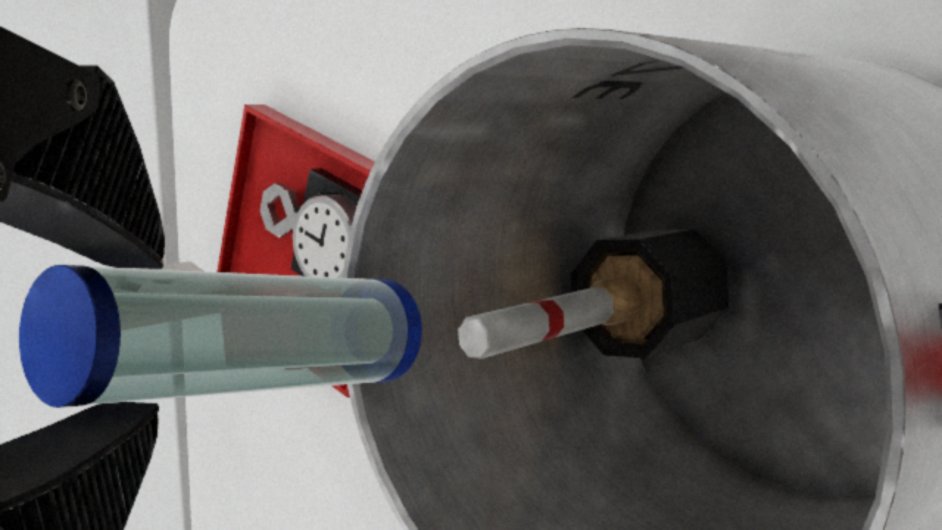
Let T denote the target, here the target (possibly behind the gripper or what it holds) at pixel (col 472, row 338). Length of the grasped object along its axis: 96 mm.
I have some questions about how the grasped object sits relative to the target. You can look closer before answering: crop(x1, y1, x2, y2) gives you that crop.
crop(220, 160, 590, 530)
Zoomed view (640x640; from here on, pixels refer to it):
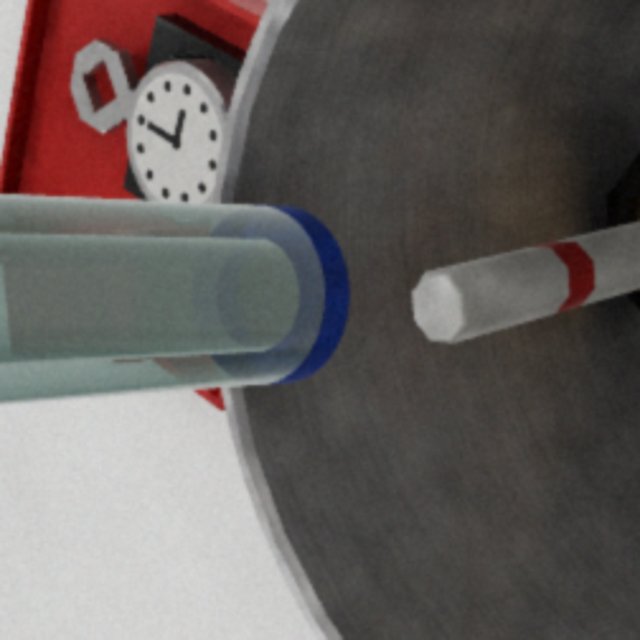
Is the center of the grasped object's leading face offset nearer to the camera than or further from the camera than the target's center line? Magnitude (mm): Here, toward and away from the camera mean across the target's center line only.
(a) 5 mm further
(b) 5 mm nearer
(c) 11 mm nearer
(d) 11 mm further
a
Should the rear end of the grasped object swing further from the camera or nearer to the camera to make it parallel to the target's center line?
Further
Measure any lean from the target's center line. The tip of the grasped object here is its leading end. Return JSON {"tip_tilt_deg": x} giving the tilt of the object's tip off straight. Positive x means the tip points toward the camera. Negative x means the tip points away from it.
{"tip_tilt_deg": -6}
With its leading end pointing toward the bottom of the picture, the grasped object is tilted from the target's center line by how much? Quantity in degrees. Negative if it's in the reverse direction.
8
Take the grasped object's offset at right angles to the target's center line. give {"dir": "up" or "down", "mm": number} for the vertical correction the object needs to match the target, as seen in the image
{"dir": "down", "mm": 8}
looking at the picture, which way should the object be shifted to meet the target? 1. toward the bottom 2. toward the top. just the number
1
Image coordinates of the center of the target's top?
(436, 308)
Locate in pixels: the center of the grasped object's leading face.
(282, 294)
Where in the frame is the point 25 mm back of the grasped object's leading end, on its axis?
(169, 296)
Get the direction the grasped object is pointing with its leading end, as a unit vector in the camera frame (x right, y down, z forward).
[0.60, 0.04, 0.80]
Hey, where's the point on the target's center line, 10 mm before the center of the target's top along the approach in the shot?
(396, 318)
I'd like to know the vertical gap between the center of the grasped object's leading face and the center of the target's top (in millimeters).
29 mm
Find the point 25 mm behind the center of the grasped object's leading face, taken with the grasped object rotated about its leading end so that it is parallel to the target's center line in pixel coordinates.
(161, 322)
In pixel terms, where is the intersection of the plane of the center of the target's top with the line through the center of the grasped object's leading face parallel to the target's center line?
(404, 266)
